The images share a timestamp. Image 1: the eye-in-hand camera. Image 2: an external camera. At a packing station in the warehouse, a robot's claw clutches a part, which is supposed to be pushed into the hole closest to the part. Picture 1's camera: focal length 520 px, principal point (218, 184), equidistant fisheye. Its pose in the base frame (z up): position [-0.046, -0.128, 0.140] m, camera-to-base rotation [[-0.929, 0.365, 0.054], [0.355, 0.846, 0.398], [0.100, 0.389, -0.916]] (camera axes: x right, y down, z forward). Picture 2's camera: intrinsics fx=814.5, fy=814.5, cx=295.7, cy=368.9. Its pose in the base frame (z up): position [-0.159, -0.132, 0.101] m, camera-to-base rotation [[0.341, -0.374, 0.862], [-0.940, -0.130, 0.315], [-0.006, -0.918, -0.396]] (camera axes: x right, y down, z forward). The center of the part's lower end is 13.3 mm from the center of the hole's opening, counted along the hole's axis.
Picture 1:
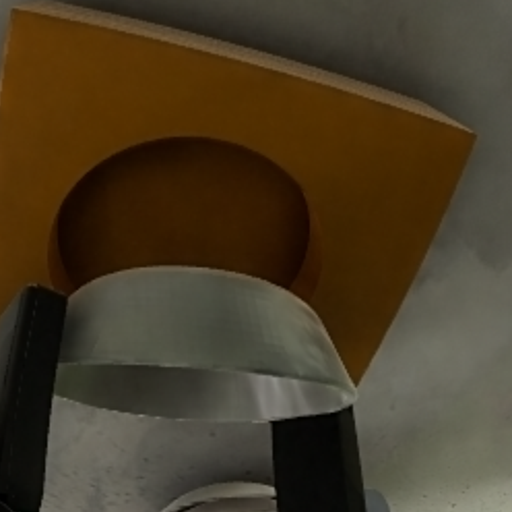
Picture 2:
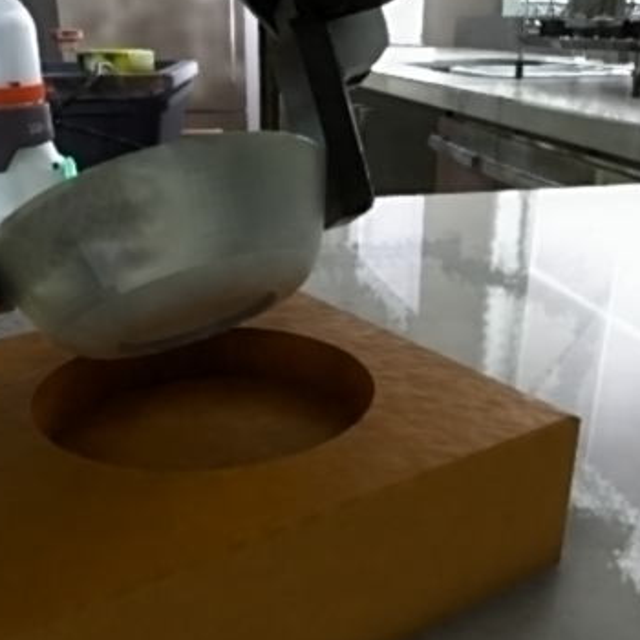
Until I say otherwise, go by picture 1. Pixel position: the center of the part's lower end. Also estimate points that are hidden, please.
(194, 302)

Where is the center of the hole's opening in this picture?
(186, 269)

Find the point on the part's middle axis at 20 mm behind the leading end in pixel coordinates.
(187, 390)

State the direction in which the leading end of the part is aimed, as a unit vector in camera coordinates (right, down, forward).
[0.05, -0.84, 0.55]

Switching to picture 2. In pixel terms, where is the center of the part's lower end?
(198, 323)

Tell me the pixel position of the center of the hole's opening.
(206, 385)

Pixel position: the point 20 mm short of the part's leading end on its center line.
(164, 229)

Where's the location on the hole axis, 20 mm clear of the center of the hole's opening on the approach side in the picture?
(200, 290)

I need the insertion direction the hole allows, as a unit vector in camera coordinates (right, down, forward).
[0.01, 0.92, 0.40]

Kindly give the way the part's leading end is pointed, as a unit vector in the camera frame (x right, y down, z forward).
[0.34, 0.93, -0.10]

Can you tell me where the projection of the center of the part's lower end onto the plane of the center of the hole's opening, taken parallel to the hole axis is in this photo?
(201, 386)

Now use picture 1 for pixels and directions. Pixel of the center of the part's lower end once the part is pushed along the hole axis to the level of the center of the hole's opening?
(190, 270)

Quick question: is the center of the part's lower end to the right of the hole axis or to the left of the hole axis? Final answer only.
right

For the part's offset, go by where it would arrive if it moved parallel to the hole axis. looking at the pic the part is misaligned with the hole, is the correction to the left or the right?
to the left

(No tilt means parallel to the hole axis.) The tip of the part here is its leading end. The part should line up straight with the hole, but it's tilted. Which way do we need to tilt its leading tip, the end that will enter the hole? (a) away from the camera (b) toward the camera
a

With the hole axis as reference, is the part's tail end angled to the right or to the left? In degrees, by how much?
left, 9 degrees

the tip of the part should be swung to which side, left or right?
left
